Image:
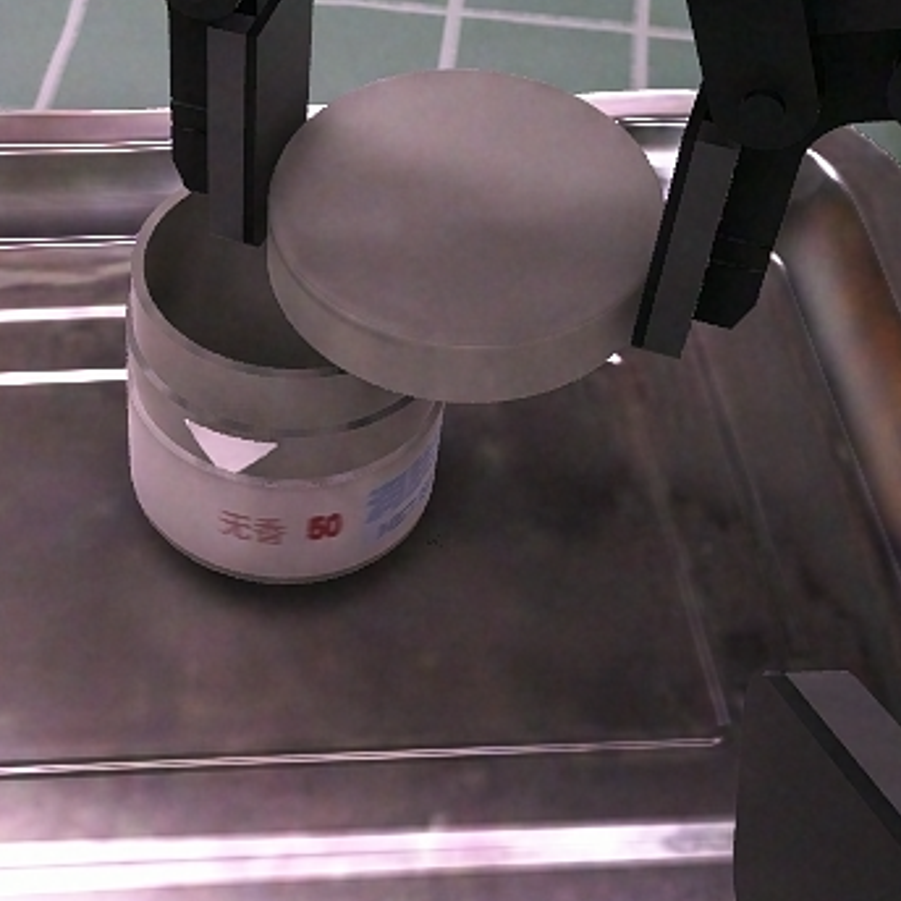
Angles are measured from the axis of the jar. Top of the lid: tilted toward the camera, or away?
Toward

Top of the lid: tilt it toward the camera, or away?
Away

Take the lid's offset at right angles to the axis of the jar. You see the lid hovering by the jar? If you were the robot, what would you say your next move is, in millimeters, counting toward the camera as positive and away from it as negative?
-1 mm

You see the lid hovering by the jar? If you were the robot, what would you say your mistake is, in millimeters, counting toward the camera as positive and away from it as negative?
+1 mm

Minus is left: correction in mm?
-23 mm

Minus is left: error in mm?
23 mm

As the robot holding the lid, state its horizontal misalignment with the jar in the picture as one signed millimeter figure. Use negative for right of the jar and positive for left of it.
-23 mm
